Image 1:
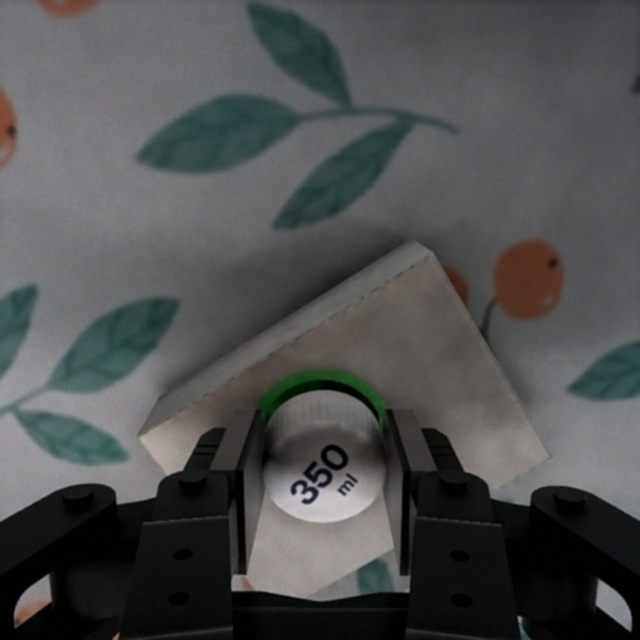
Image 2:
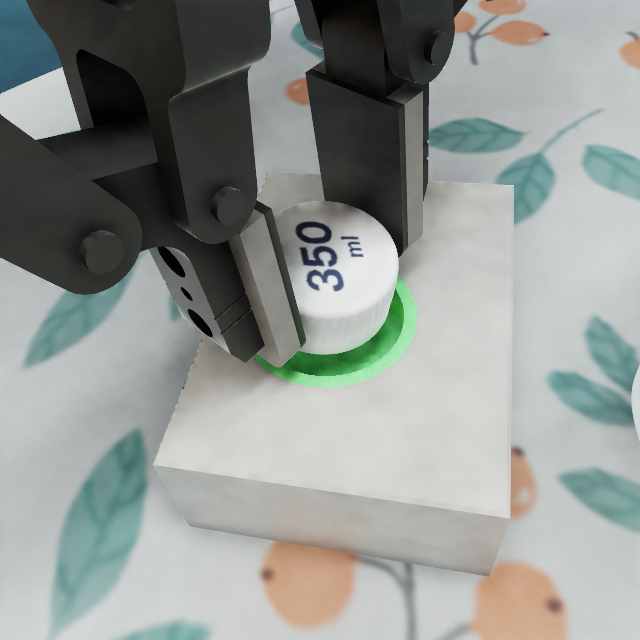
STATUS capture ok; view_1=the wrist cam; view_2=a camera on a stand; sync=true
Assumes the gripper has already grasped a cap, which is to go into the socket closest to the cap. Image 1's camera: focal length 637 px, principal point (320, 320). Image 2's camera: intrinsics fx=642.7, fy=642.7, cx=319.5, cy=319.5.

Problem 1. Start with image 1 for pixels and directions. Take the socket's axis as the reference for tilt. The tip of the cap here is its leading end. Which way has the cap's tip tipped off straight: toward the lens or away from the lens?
Toward the lens, by 11°.
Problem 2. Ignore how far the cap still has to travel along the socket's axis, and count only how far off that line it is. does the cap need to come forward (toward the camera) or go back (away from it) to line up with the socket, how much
back, 2.0 mm
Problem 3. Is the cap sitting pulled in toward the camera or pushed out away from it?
Pulled in toward the camera, 2.0 mm.
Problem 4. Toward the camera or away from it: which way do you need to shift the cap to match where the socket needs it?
Away
